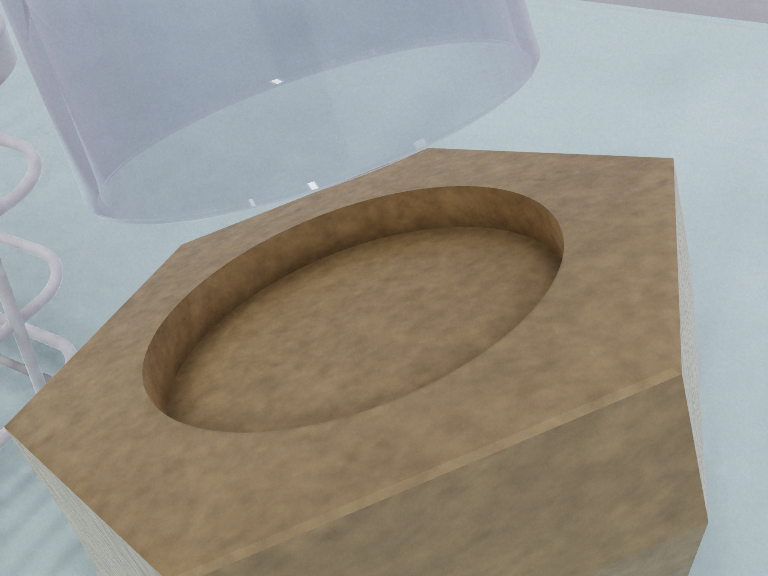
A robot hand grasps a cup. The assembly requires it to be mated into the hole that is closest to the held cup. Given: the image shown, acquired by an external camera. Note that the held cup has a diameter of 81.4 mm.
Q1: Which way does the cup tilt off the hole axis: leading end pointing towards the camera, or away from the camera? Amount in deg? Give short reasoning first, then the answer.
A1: Leading end at [311, 121]
10 mm back along its center line: [292, 66]
If it were straight, that would be at [291, 66]
The difference has a component of 0.2 px away from the camera
At about 1.08 px/mm, that's 0.2 / 1.08 = 0.2 mm
Its tail end leans asin(0.2 / 10) = 1° that way, so its leading end points towards the camera
Answer: 1° towards
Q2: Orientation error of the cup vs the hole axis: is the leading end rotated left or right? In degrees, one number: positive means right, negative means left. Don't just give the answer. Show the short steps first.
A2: Leading end at [311, 121]
10 mm back along its center line: [292, 66]
If it were straight, that would be at [291, 66]
The difference has a component of 1.4 px right
At about 5.86 px/mm, that's 1.4 / 5.86 = 0.2 mm
Its tail end leans asin(0.2 / 10) = 1° that way, so its leading end points left
Answer: -1
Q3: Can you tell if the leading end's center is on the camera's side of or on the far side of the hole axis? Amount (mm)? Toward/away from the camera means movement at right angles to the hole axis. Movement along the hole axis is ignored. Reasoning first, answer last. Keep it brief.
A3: Leading end at [311, 121], hole at [346, 286]
Gap along the axis ≈ 33.8 mm
Pushed straight in, it lands at [372, 282]
Its miss has a component of 6.0 px towards the camera
Scale that way ≈ 2.22 px/mm
Offset = 6.0 / 2.22 = 2.7 mm
Answer: 2.7 mm to the camera's side
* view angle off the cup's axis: 77°
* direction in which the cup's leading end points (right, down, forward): [0.29, 0.85, 0.43]
